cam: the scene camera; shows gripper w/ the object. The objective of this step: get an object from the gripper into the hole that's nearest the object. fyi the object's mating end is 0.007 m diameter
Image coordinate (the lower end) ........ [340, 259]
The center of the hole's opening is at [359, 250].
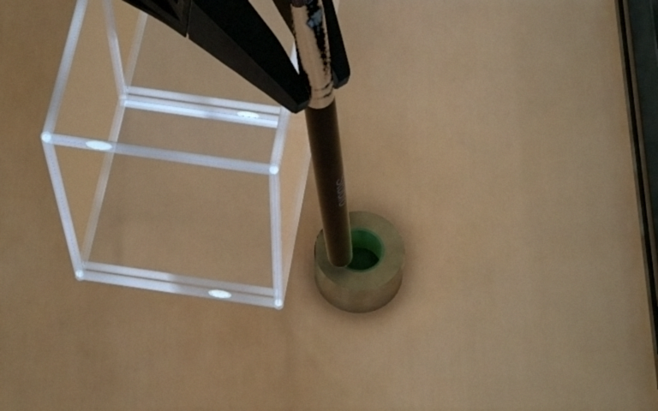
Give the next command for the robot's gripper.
Swing the object's upper end 4.7° right, pivoting on its lower end. Move the object 5.1 mm right and 3.8 mm to the far side. Then push it straight in.
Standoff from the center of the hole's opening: 1.7 mm
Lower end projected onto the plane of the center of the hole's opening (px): [340, 261]
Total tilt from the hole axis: 4.8°
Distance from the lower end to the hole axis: 6.4 mm
